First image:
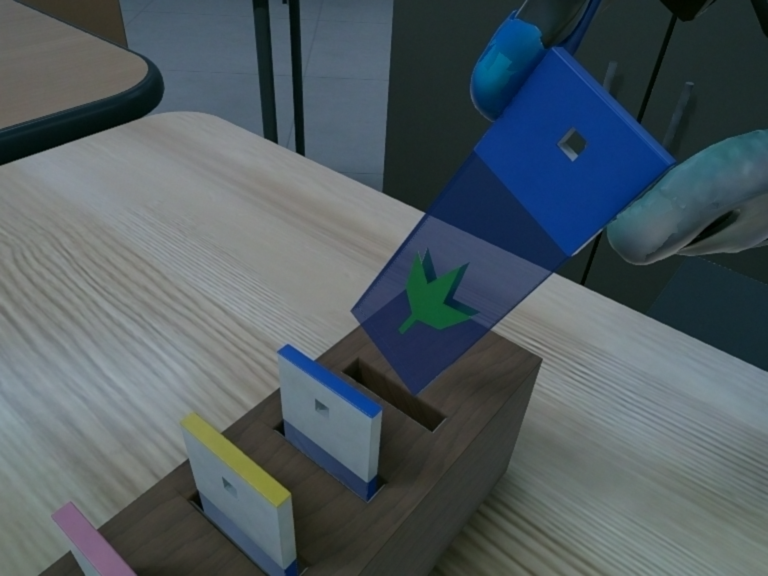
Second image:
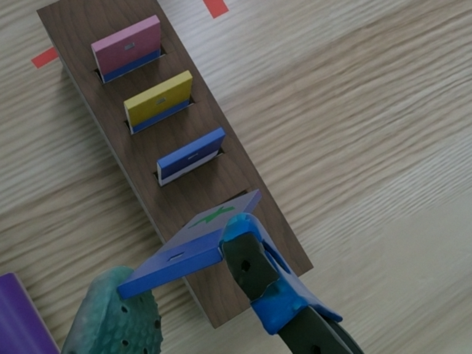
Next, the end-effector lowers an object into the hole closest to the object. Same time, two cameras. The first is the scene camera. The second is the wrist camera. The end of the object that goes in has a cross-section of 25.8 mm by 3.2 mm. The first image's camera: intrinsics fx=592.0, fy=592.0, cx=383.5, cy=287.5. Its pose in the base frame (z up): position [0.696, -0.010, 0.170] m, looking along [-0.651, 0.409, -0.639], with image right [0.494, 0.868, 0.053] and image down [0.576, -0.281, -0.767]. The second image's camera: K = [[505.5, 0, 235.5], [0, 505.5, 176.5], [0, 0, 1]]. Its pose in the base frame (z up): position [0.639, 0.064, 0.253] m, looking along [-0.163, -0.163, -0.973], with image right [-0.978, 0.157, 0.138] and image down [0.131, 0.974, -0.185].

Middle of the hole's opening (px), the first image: [393, 393]
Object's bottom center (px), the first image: [385, 350]
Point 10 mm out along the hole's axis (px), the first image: [396, 366]
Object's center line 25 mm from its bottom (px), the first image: [439, 291]
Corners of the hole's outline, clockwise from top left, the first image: [342, 371], [359, 358], [448, 415], [433, 432]
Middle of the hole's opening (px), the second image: [218, 215]
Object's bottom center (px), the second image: [229, 205]
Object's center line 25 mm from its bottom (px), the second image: [215, 221]
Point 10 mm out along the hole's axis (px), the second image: [221, 212]
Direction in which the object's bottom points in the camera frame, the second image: [0.17, -0.15, 0.97]
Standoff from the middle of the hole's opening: 13.4 mm
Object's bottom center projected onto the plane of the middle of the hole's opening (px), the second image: [224, 209]
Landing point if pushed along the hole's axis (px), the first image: [382, 387]
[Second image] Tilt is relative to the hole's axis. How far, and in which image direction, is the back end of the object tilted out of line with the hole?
17° to the left
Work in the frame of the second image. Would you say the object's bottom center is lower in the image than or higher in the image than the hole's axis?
Higher
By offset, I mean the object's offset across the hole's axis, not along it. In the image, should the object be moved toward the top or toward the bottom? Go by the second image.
Bottom
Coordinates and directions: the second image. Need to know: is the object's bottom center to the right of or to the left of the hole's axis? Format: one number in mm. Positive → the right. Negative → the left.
2.6
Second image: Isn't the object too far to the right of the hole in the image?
Yes
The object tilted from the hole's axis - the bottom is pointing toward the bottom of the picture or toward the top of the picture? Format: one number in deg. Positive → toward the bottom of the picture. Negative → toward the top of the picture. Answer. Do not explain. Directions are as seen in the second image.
-19
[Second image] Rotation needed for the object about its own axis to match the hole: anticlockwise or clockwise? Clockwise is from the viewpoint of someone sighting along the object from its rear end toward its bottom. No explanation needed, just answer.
Anticlockwise
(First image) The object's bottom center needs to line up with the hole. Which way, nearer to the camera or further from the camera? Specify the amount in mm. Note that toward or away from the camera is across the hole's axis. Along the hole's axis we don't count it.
1.4 mm nearer
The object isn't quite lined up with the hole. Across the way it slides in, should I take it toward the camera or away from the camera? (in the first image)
toward
